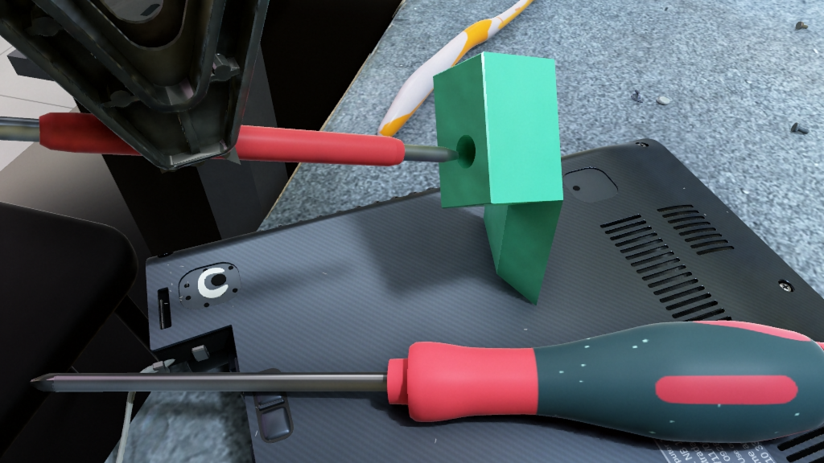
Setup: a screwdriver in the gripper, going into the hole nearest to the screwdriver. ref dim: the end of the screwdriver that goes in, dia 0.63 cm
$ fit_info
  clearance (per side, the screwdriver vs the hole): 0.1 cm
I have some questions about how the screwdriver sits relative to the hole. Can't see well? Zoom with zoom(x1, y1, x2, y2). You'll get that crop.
zoom(320, 80, 490, 250)
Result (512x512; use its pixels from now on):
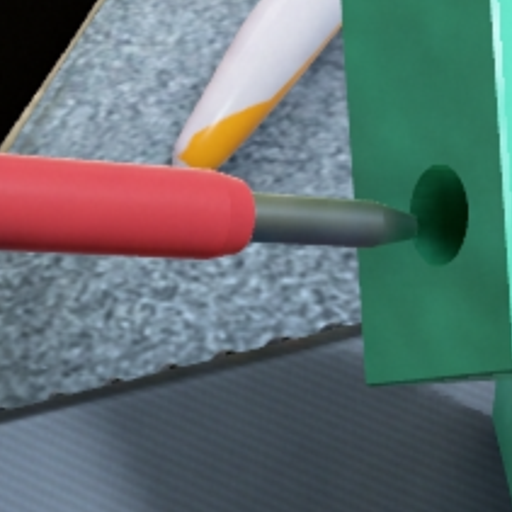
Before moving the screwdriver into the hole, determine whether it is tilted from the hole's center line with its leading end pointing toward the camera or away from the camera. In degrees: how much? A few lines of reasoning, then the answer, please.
If it were straight, the screwdriver would be seen about 56° from end-on
It's seen about 52° from end-on
Its back end leans 56 - 52 = 4° toward the camera, so its leading end points away from the camera
=> away, 4°
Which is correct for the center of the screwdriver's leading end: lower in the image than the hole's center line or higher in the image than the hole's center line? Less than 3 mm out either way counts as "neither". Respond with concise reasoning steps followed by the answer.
Leading end at (411, 227), hole at (438, 215)
Gap along the axis ≈ 4.6 mm
Pushed straight in, it lands at (458, 227)
Its miss has a component of 11.5 px down in the image
Scale that way ≈ 12.37 px/mm
Offset = 11.5 / 12.37 = 0.9 mm
=> neither
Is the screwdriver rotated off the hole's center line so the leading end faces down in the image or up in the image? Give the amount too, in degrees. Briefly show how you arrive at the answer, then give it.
Leading end at (411, 227)
30 mm back along its center line: (72, 206)
If it were straight, that would be at (61, 227)
The difference has a component of 20.7 px up in the image
At about 14.28 px/mm, that's 20.7 / 14.28 = 1.4 mm
Its back end leans asin(1.4 / 30) = 3° that way, so its leading end points down in the image
=> down, 3°
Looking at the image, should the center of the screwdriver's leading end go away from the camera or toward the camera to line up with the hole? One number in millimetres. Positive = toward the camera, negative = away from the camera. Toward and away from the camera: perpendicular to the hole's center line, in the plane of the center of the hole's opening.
-2.8
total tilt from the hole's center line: 5°
